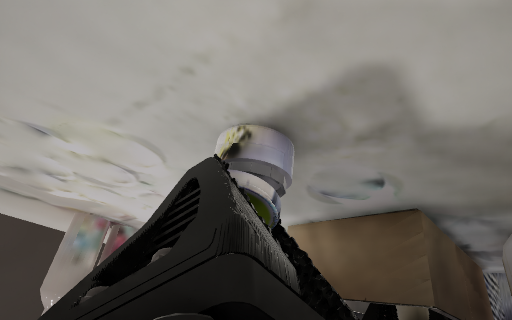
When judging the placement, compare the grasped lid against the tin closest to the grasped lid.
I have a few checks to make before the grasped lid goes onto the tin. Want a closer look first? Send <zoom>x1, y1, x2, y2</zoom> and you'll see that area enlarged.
<zoom>150, 130, 320, 300</zoom>
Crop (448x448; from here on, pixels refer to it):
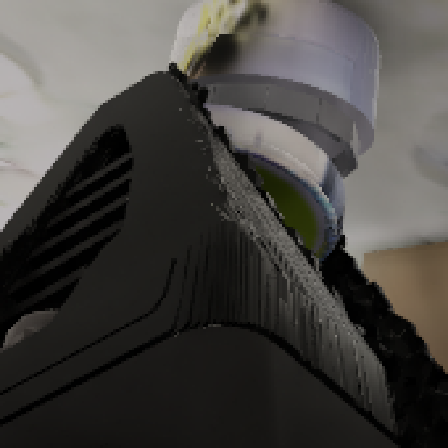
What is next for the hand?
Tilt the grasped lid's rear end 3° right and 17° to the far side, pivoting on its leading end. Move the grasped lid 6 mm right and 4 mm to the far side. Then slide it straight on.
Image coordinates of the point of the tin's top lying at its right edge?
(357, 169)
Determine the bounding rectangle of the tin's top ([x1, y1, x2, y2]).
[166, 109, 355, 189]
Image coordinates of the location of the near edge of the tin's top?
(271, 111)
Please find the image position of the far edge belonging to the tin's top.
(254, 187)
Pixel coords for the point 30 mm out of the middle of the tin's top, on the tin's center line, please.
(235, 319)
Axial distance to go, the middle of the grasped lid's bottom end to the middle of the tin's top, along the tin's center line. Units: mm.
9 mm
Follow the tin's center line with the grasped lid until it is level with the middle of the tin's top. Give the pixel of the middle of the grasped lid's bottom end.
(232, 138)
